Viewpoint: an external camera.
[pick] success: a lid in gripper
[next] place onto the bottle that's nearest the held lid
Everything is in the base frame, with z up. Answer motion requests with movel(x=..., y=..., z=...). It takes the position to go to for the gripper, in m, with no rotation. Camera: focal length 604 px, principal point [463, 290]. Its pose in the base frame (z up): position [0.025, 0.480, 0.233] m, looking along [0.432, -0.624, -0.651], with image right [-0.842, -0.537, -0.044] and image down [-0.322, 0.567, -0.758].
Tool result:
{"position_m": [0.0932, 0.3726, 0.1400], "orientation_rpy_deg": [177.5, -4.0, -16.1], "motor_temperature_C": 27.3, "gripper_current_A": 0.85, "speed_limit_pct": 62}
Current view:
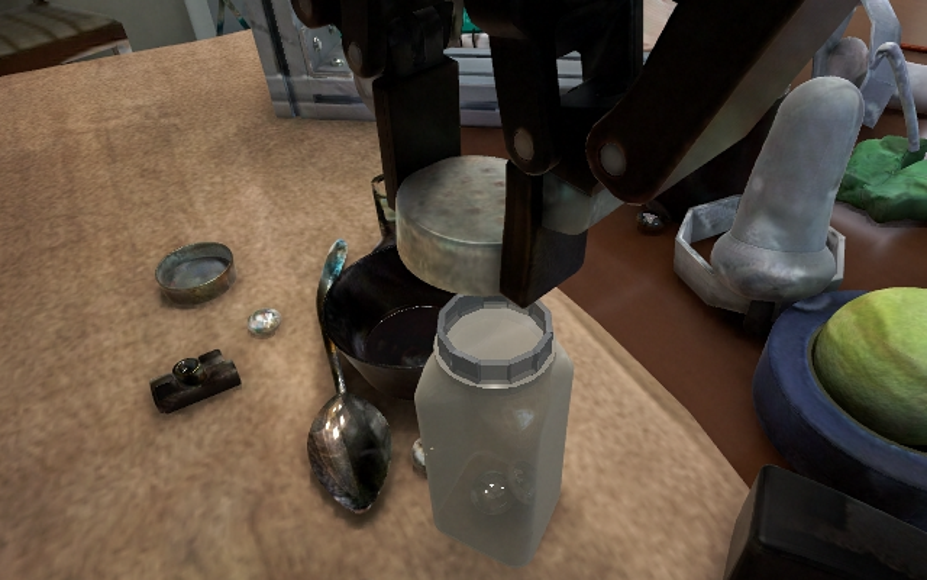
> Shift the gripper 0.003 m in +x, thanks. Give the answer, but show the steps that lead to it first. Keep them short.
Now at [0.0932, 0.3726, 0.1400]
Move by [0.0030, 0.0000, 0.0000]
x: 0.0932 + 0.0030 = 0.0962
y: 0.3726 + 0.0000 = 0.3726
z: 0.1400 + 0.0000 = 0.1400
=> movel(x=0.0962, y=0.3726, z=0.1400)
